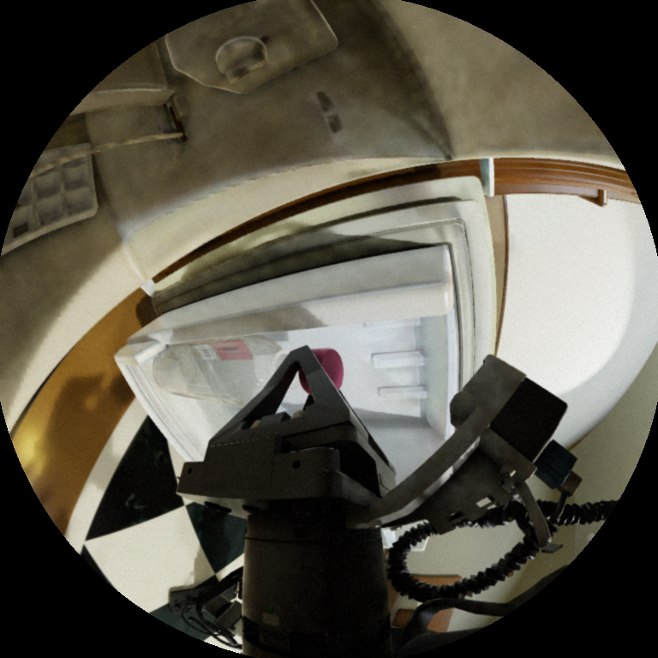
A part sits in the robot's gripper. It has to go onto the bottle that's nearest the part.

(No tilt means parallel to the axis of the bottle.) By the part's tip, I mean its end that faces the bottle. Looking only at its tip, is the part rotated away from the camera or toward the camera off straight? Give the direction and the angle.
Away from the camera, 6°
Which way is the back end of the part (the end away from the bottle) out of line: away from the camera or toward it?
Toward it
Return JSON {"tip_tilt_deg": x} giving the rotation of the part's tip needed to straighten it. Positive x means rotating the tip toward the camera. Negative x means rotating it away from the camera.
{"tip_tilt_deg": 6}
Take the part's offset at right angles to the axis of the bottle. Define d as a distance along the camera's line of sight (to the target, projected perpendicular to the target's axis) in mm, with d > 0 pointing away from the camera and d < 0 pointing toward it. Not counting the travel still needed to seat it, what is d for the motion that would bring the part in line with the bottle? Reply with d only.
2
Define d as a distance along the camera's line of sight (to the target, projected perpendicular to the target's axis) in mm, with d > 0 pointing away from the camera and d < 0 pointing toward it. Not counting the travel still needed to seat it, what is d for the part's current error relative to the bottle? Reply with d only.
-2
